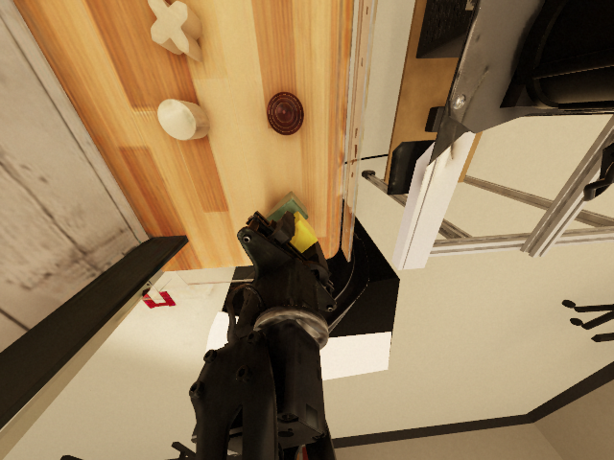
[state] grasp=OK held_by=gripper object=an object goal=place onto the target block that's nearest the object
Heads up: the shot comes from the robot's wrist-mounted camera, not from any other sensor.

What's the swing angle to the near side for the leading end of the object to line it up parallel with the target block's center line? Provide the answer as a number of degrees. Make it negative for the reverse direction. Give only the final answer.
7.5
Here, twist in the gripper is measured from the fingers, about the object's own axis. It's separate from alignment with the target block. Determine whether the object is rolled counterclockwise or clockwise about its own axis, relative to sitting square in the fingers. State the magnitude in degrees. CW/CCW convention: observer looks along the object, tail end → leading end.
clockwise, 2.2°
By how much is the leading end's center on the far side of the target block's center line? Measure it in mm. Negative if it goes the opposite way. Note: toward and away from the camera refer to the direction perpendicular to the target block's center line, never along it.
1
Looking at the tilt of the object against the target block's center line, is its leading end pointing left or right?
left
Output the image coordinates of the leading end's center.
(295, 228)
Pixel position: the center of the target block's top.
(279, 224)
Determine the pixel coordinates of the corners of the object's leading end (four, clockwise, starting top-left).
(277, 226), (297, 210), (313, 229), (293, 244)
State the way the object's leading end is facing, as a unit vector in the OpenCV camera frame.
[-0.15, -0.39, 0.91]
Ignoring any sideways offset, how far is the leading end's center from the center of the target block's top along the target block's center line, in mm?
4 mm
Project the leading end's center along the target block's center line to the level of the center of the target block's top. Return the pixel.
(295, 226)
